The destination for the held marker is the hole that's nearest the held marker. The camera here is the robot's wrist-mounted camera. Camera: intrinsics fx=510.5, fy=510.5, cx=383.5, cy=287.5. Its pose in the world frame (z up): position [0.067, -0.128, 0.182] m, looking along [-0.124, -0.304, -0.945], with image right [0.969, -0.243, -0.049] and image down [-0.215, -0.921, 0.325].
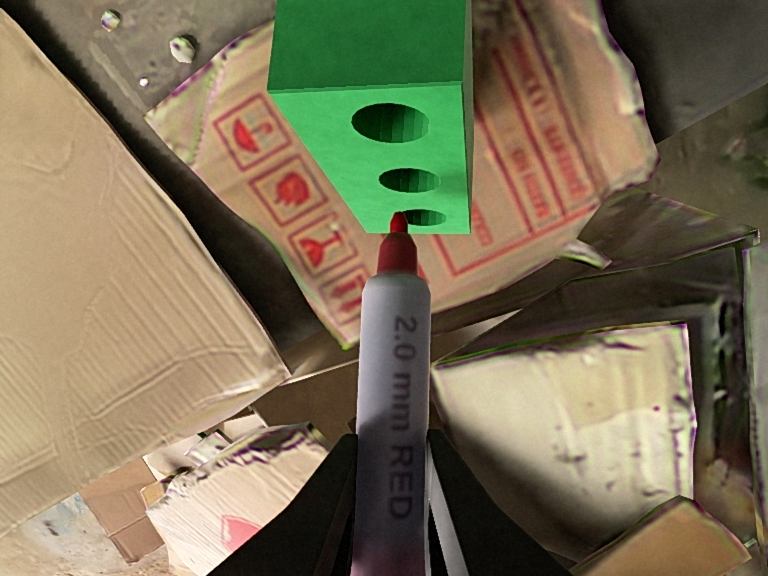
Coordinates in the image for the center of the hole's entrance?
[409, 181]

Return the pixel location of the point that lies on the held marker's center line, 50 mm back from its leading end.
[392, 425]

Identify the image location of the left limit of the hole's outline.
[378, 179]

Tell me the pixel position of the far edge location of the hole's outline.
[408, 192]

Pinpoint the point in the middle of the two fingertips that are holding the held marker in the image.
[391, 454]

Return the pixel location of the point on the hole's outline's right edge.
[441, 182]

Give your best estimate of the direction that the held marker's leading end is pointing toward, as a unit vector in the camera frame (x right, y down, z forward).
[0.04, -0.98, 0.17]

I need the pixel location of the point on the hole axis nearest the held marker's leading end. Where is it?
[407, 211]

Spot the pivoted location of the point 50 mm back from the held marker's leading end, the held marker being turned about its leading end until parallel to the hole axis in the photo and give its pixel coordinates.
[386, 425]

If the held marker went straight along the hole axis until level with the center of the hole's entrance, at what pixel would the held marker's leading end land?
[401, 180]

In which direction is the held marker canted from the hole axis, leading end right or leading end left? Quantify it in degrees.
left, 2 degrees

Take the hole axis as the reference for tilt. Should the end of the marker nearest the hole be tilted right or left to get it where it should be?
right

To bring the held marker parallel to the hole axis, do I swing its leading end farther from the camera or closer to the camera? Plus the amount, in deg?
farther, 1 degree

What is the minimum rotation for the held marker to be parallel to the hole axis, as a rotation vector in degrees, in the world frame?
[-1, 0, -1]

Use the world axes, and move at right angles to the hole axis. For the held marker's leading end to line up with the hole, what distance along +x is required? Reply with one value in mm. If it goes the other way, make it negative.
2

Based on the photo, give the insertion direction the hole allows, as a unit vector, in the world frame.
[0.25, 0.83, -0.50]

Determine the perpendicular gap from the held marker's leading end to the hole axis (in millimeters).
2 mm
